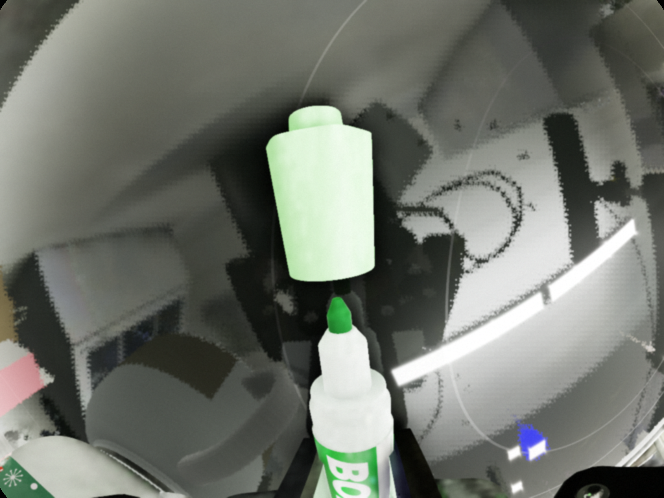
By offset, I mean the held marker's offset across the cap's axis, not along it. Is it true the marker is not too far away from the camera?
Yes
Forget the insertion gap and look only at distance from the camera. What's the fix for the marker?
Move it away from the camera.
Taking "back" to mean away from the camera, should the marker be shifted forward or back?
back
